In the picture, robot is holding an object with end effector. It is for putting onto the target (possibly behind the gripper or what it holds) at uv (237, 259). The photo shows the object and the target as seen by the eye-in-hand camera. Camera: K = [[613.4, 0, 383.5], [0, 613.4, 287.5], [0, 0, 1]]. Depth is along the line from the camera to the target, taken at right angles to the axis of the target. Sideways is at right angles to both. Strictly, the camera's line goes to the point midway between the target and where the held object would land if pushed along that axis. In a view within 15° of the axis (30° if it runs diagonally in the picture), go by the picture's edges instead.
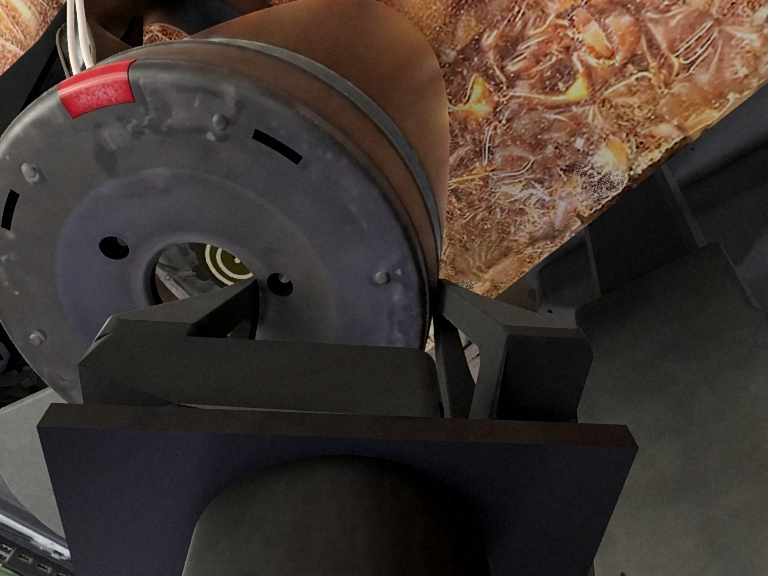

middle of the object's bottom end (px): (227, 265)
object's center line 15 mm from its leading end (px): (212, 285)
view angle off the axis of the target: 39.6°
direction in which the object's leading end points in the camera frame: [0.12, -0.49, 0.86]
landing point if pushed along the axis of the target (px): (237, 252)

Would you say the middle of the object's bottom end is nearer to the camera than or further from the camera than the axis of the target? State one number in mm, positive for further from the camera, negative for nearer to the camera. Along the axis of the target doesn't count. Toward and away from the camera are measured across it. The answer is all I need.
-3.0

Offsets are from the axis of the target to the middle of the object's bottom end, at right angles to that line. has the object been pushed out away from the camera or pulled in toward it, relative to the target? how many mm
pulled in toward the camera, 3.0 mm

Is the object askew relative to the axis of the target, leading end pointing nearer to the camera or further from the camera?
further

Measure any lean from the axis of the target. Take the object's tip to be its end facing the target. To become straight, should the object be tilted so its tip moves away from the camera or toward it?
It should be tilted so its tip moves toward the camera.
